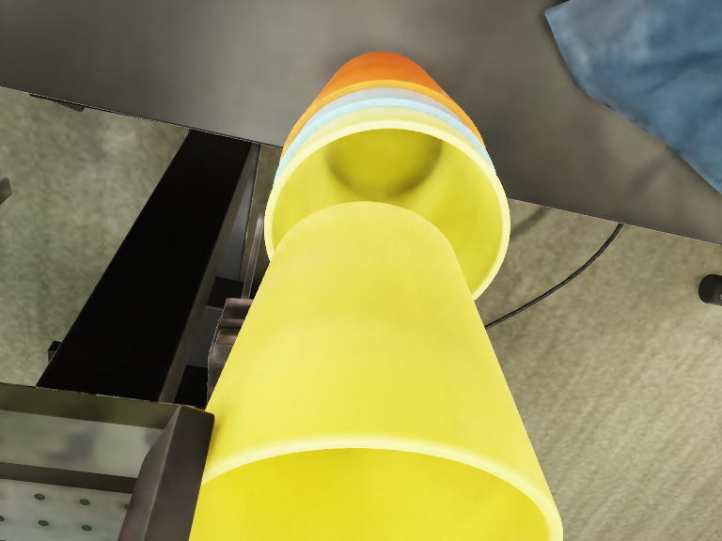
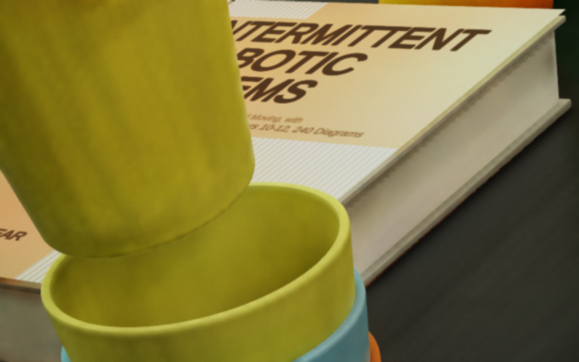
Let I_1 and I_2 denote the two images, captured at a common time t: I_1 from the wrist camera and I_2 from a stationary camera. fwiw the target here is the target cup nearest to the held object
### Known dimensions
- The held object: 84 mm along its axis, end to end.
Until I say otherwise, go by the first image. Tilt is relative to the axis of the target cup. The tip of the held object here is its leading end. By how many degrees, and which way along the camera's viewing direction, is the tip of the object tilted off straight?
7° toward the camera
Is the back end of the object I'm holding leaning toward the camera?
No.
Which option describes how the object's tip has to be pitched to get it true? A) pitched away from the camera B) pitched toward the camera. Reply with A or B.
A
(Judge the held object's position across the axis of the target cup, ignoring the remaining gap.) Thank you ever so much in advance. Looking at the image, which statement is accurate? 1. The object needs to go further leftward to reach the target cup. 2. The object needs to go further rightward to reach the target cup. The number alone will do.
2
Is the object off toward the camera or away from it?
away
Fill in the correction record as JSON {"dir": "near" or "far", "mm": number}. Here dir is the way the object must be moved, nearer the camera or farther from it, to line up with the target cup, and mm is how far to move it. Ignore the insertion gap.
{"dir": "near", "mm": 2.7}
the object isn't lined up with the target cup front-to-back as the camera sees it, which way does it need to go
forward, toward the camera
